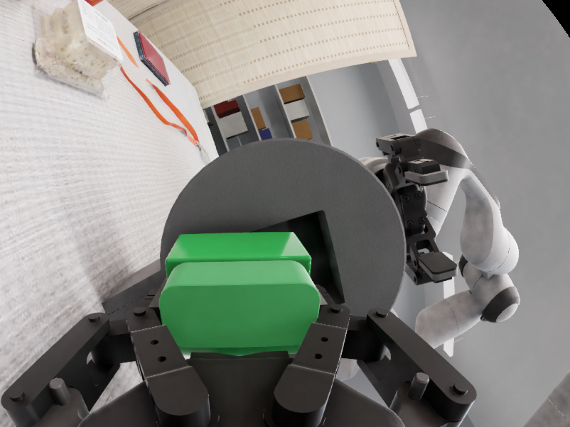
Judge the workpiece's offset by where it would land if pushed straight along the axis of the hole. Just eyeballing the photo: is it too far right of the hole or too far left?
It's too far left.

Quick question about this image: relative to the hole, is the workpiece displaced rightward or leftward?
It's displaced leftward.

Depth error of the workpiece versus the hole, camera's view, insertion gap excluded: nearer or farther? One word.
farther

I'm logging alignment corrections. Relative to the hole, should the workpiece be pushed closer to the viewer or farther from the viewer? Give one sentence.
It should be pushed closer to the viewer.

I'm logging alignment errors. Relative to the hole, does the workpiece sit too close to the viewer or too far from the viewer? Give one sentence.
It sits too far from the viewer.

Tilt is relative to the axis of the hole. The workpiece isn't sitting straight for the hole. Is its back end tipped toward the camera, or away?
Away

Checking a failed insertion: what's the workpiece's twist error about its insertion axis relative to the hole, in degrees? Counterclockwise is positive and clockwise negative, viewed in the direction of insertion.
-18.6°

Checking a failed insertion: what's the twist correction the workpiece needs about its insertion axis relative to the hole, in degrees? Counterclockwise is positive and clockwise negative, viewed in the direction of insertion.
18.6°

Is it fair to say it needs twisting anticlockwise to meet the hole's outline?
Yes

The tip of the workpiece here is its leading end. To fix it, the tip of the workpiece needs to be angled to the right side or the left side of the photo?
It needs to be angled to the right side.
